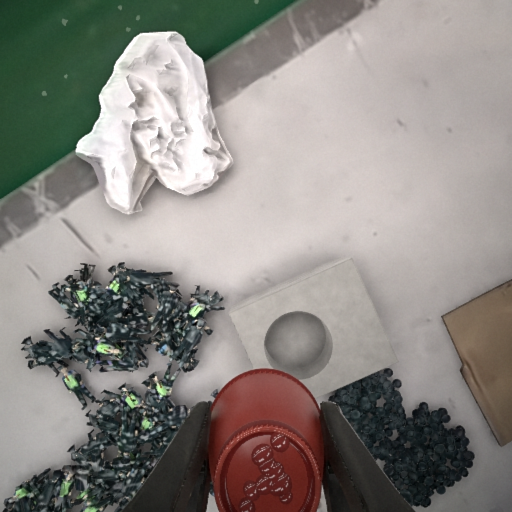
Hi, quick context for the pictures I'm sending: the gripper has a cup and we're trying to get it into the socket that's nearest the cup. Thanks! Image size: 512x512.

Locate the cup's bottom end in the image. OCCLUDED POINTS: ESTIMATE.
(265, 429)

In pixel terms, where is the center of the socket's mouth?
(298, 345)

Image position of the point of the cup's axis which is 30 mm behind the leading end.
(267, 479)

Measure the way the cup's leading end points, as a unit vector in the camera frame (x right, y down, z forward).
[0.01, 0.18, 0.98]

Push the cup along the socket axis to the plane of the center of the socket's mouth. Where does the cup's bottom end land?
(262, 347)

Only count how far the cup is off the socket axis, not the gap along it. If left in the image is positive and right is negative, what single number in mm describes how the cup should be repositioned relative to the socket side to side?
-21.9 mm

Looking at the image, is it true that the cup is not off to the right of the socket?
Yes

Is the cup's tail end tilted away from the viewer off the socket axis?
no

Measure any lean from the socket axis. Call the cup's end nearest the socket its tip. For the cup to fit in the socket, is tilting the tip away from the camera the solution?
No

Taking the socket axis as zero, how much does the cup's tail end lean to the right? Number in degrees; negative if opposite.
2.3

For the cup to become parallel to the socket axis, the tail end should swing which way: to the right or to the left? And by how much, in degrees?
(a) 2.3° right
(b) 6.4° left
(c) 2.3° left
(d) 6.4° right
c

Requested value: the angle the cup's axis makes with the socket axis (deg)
10.5°
